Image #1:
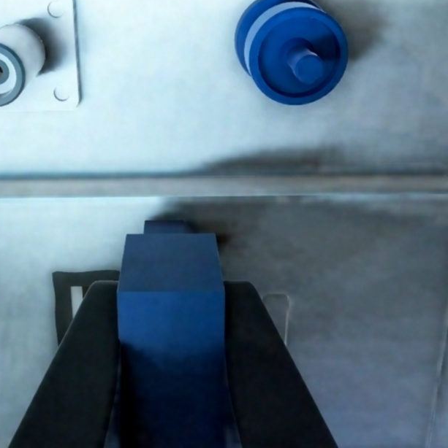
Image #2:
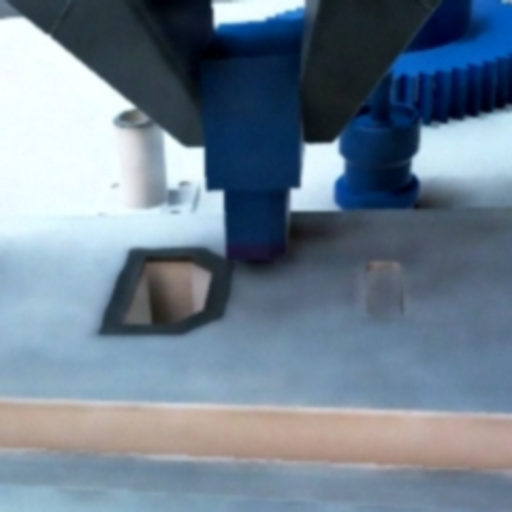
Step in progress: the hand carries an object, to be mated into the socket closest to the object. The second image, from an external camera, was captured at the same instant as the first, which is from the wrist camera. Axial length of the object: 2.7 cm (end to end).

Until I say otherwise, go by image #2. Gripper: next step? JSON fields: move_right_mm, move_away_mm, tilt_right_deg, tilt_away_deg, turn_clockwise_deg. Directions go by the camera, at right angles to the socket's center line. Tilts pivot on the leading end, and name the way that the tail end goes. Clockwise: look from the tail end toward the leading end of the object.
{"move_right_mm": -12.3, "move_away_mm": -11.1, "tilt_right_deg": 0, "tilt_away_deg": -4, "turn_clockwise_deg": 0}

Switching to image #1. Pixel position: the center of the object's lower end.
[171, 271]

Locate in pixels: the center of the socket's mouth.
[105, 336]

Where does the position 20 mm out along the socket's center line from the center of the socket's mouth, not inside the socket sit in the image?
[91, 426]

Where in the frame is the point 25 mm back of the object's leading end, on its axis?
[171, 366]

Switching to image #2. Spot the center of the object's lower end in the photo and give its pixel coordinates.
[260, 235]

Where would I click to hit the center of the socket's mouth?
[170, 288]

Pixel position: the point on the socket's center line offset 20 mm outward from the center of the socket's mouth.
[159, 144]

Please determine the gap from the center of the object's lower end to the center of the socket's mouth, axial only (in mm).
1 mm

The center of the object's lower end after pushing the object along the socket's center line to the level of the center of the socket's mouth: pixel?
[260, 244]

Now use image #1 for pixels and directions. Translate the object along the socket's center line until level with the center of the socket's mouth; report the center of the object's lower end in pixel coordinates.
[171, 266]

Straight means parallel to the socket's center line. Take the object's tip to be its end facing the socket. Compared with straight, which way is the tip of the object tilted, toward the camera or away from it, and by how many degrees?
Away from the camera, 4°

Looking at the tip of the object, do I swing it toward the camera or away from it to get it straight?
Toward

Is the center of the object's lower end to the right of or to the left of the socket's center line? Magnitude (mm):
right, 10 mm
